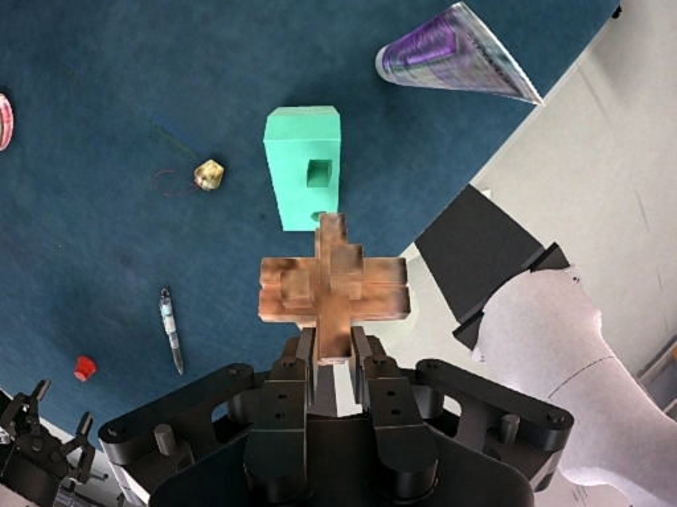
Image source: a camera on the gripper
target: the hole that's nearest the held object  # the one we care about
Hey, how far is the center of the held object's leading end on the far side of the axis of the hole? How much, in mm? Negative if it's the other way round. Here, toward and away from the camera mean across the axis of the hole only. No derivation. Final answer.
-9.8
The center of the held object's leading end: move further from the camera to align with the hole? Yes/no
Yes
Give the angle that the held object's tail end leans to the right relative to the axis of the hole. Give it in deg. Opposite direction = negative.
0
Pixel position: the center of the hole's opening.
(318, 174)
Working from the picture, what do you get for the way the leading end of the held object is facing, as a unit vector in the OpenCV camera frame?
[-0.02, -0.90, 0.44]
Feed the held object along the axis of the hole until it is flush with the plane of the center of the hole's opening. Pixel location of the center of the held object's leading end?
(329, 164)
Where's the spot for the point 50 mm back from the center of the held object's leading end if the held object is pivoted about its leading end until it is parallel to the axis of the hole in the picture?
(330, 315)
